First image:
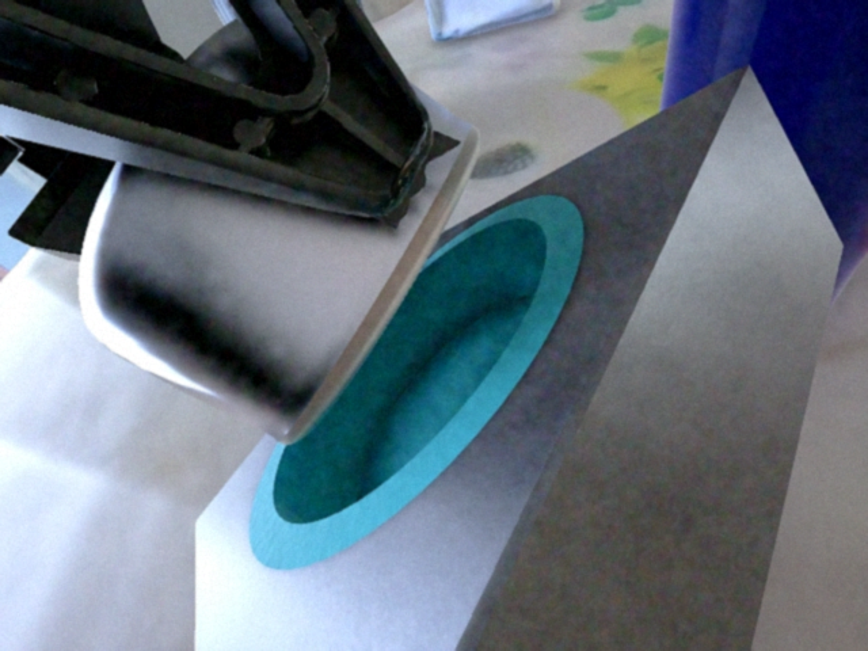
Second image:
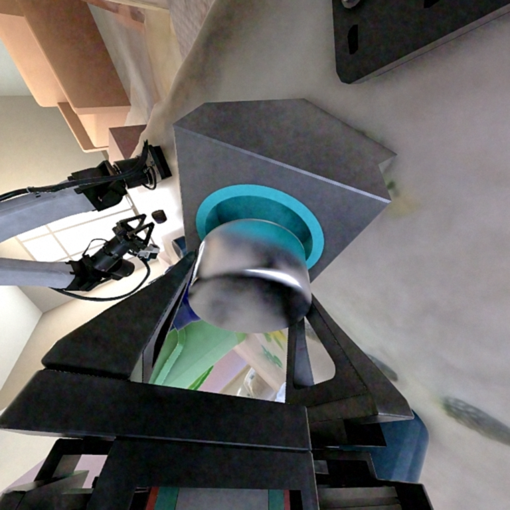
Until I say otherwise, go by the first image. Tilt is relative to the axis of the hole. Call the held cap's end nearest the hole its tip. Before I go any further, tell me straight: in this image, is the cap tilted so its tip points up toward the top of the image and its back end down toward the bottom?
Yes
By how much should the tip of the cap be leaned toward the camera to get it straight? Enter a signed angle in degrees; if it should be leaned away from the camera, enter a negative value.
-6°
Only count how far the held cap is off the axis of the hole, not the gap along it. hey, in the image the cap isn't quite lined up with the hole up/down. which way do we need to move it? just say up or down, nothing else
down
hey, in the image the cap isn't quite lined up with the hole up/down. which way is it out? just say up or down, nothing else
up
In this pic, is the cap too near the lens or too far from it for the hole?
Too far
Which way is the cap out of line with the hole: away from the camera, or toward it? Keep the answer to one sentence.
It is out of line away from the camera.
